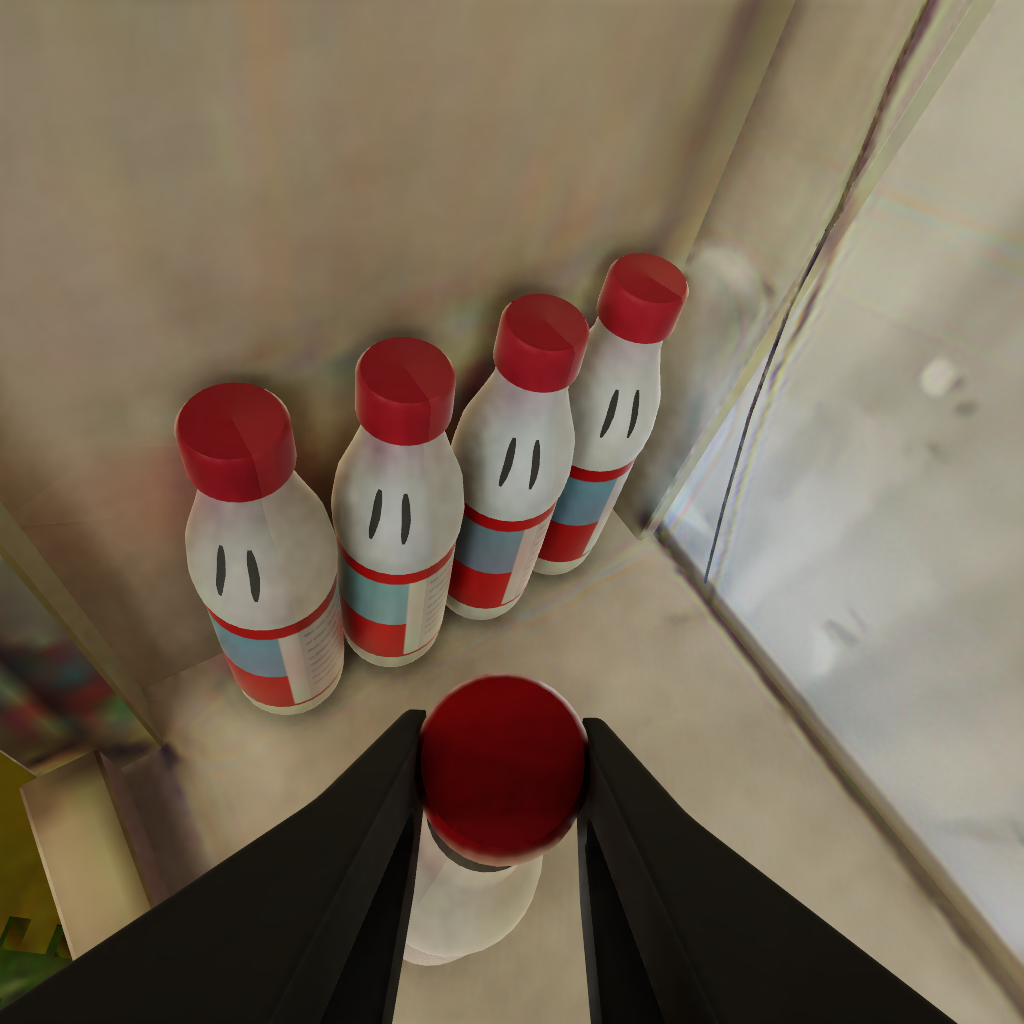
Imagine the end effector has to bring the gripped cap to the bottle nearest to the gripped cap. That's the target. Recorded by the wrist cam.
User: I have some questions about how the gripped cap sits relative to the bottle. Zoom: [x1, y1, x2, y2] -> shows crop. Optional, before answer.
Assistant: [370, 620, 630, 880]
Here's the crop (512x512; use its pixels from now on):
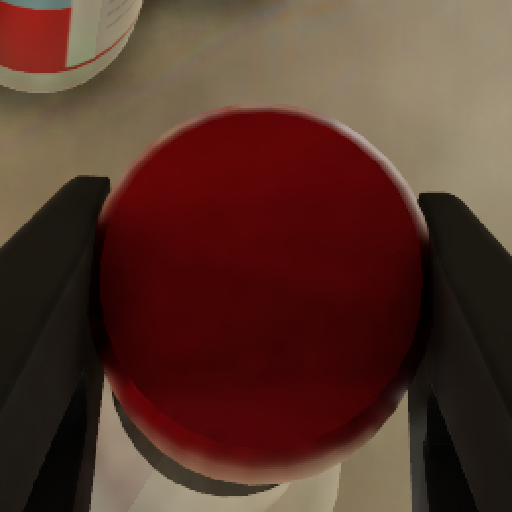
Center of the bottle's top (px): [230, 364]
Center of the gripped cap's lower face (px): [260, 306]
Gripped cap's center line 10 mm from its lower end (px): [261, 282]
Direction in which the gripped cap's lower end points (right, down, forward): [-0.02, 0.48, 0.87]
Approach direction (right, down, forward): [-0.16, 0.55, 0.82]
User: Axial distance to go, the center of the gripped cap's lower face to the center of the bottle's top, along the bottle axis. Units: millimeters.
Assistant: Can't tell exactly from nearly end-on: probably 13 to 28 mm. A side view would help.
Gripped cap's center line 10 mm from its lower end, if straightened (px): [280, 271]
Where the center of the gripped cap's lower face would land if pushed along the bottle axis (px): [228, 358]
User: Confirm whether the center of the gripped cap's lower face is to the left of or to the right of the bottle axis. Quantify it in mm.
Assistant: 0.2 mm left
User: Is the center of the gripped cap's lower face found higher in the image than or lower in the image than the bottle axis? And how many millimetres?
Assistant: 0.5 mm higher
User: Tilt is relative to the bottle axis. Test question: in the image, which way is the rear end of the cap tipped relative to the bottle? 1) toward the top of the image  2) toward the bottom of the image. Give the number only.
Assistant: 2
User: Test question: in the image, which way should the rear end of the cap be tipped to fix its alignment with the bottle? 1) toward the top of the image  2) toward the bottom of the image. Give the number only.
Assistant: 1
